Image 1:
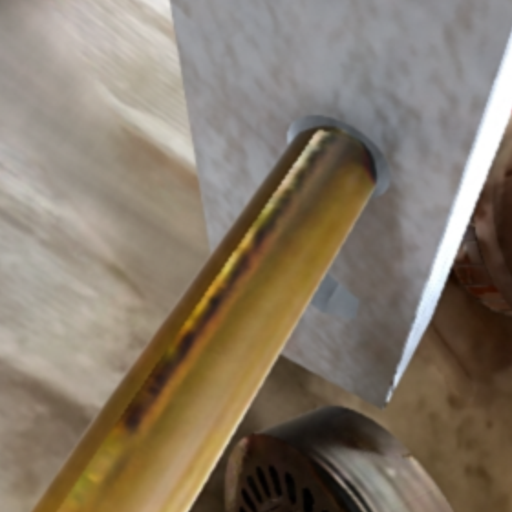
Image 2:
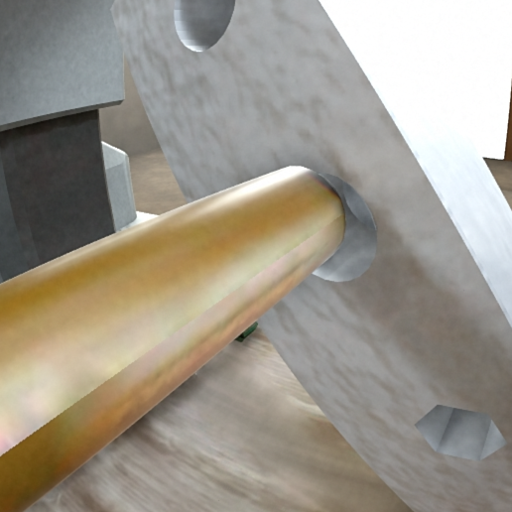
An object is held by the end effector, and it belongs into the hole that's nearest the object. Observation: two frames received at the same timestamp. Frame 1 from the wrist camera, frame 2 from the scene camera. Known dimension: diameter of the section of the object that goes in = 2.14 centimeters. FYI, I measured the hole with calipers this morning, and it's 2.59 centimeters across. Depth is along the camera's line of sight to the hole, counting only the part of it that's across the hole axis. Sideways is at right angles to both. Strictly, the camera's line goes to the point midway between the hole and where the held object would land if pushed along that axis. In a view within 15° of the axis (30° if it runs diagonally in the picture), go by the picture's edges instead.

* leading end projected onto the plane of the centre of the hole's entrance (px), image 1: x=344, y=147
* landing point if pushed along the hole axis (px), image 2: x=316, y=207
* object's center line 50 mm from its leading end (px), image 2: x=96, y=333
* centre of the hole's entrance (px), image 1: x=337, y=158
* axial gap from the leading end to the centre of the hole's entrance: 2.3 mm
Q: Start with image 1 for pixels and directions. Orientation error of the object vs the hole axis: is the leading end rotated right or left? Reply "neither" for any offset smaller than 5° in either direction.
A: neither
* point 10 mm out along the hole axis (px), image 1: x=316, y=189
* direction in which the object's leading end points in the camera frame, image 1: [0.53, -0.72, 0.44]
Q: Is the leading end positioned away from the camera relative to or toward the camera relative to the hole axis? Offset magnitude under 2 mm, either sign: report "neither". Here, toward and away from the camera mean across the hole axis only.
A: toward
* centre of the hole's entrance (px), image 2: x=323, y=229
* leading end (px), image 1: x=340, y=154
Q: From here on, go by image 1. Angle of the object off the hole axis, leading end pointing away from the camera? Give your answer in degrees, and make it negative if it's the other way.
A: 0
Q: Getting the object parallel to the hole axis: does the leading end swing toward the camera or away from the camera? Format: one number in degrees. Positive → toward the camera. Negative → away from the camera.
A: 0
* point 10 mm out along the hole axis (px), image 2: x=296, y=246
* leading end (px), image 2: x=310, y=210
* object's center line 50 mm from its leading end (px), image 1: x=217, y=336
